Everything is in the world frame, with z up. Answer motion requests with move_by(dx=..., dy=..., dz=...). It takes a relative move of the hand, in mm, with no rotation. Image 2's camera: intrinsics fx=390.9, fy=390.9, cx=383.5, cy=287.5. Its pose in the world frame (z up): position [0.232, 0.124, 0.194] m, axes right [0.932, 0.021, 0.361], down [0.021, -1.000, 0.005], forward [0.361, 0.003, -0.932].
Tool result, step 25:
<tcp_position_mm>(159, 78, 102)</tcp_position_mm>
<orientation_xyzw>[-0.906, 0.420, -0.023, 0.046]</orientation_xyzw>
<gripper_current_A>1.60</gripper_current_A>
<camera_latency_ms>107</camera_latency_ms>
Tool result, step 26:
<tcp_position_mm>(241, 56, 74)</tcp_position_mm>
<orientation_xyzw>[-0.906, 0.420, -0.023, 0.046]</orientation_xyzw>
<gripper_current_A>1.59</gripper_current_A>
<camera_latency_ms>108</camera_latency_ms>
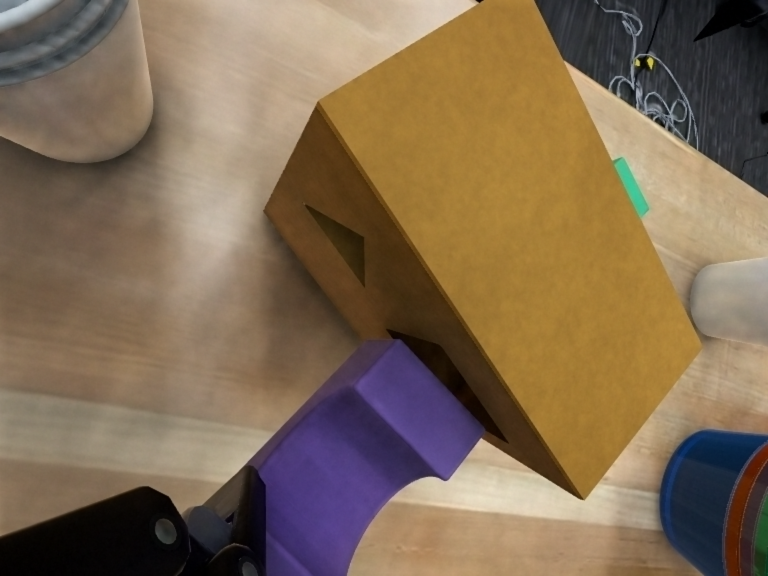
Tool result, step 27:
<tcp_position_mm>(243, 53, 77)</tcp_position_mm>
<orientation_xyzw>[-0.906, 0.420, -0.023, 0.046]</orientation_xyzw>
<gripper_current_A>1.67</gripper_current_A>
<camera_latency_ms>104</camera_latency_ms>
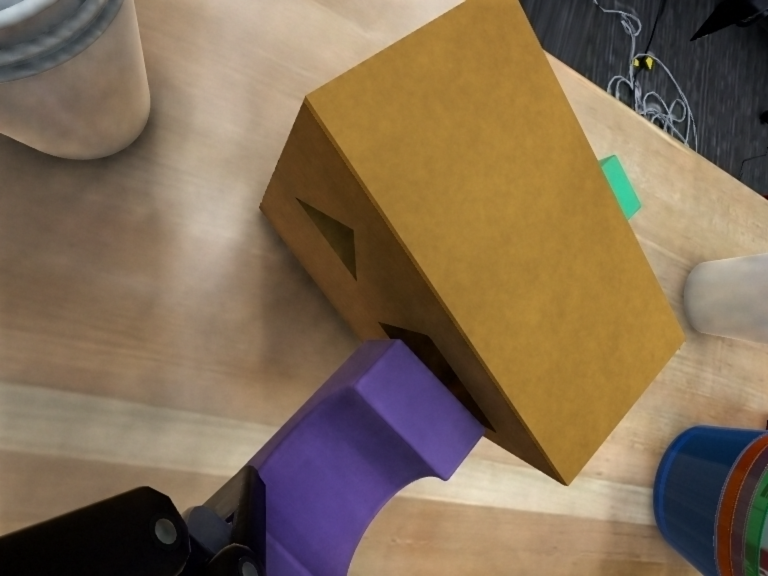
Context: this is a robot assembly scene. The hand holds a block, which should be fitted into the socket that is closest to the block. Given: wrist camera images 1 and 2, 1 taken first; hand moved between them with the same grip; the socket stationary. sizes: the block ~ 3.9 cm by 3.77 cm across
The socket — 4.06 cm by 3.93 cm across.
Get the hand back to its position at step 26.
move_by(dx=-2, dy=3, dz=-3)
